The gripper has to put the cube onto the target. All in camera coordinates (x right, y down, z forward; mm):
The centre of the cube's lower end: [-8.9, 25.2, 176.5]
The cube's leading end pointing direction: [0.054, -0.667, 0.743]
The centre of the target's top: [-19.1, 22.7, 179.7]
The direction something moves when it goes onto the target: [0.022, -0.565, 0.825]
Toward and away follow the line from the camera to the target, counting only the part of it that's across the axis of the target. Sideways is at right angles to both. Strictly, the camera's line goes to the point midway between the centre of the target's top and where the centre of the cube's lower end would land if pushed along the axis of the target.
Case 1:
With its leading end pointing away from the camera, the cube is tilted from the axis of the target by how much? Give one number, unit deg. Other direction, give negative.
-8
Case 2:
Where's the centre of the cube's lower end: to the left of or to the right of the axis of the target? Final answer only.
Right
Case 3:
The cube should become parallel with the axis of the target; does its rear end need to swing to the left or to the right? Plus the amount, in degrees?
Right, 1 deg
